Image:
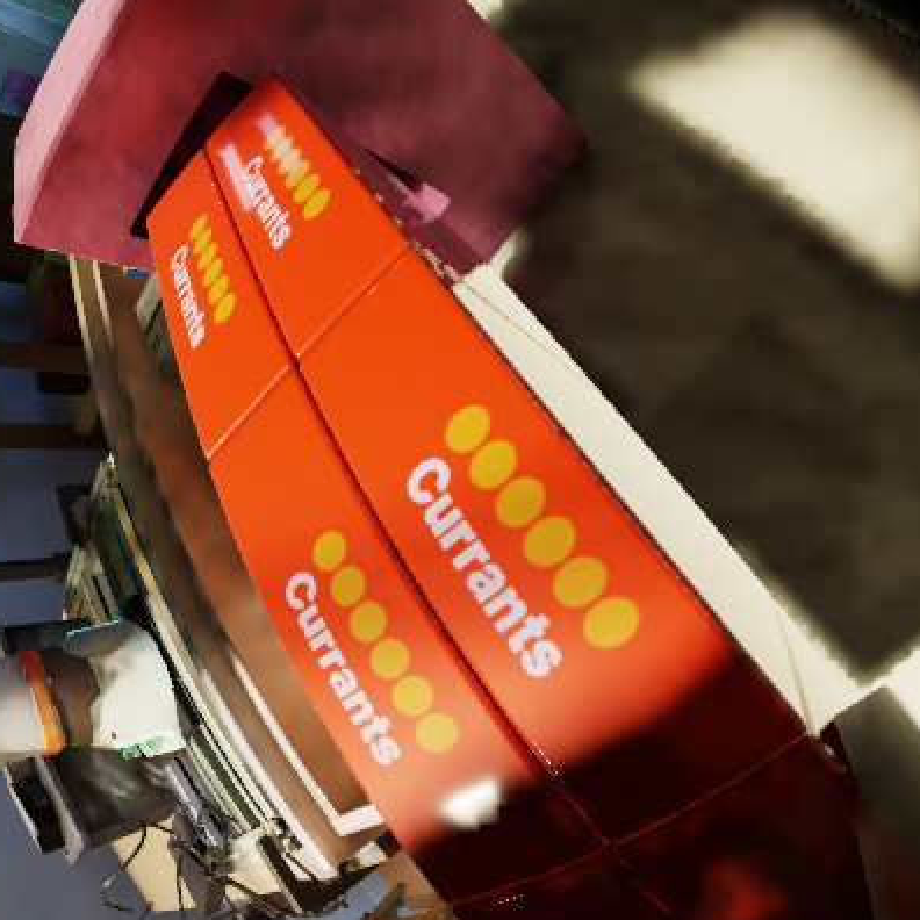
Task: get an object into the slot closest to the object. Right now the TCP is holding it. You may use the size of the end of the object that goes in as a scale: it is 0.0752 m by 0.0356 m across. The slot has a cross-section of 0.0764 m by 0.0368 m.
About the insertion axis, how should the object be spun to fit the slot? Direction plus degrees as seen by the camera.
CCW 9°
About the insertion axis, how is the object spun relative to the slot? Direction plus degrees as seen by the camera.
CW 9°
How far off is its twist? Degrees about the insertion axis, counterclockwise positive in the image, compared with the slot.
-9
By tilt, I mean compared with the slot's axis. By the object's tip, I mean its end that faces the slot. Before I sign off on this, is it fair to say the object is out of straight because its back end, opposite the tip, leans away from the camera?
No
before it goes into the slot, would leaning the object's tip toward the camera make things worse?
no
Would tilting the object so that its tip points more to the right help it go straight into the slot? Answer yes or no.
no
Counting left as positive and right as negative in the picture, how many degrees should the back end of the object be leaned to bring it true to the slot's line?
-4°
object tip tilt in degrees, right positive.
4
